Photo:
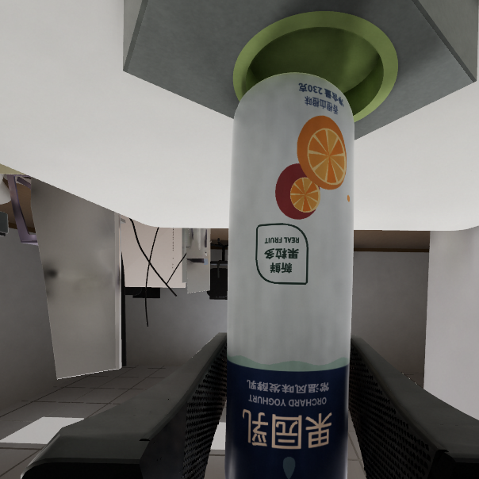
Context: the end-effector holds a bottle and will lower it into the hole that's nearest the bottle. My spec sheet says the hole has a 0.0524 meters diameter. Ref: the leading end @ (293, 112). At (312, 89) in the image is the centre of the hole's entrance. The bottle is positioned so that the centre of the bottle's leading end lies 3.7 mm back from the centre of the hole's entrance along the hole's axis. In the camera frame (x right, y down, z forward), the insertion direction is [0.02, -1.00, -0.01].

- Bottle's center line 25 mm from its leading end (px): (291, 168)
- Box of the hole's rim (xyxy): [245, 27, 383, 127]
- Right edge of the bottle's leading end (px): (344, 110)
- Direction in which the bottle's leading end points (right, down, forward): [0.02, -1.00, 0.07]
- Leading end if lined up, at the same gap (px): (312, 98)
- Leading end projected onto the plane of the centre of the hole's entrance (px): (293, 103)
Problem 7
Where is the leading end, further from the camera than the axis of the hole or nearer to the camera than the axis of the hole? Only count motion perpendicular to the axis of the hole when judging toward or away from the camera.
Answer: Further
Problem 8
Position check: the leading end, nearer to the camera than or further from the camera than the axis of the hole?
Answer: Further
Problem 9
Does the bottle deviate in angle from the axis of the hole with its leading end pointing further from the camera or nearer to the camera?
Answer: Further
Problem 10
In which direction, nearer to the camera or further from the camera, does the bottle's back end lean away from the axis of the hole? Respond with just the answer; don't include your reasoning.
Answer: Nearer
